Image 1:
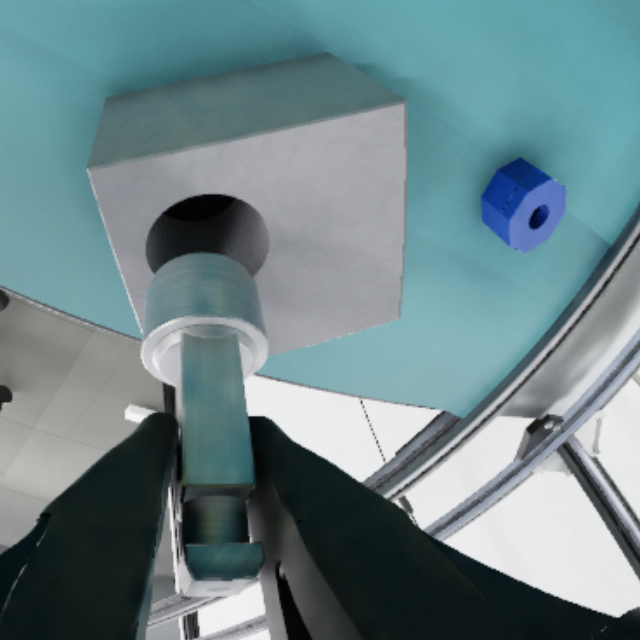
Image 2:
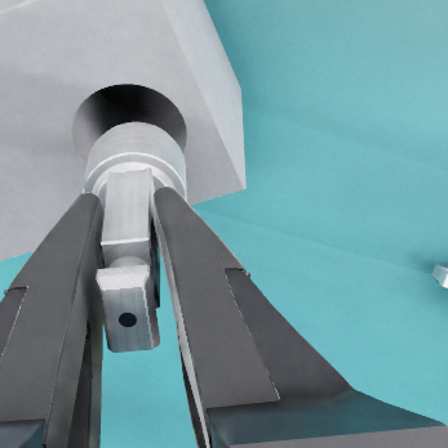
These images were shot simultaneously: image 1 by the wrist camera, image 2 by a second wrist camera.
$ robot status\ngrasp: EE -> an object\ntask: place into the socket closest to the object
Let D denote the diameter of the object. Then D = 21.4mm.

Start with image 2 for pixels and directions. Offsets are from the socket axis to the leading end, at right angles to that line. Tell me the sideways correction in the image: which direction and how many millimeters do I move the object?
Left, 2.5 mm
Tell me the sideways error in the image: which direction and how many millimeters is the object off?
Right, 2.5 mm
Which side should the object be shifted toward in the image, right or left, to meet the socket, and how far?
Left, 2.5 mm
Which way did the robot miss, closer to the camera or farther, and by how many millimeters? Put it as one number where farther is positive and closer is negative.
-1.5 mm
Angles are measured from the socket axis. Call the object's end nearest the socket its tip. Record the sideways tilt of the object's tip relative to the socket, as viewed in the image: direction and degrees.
Left, 2°
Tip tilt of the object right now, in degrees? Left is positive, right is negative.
+2°
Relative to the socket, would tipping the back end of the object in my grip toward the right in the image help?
No
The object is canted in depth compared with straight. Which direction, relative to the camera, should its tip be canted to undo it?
Toward the camera
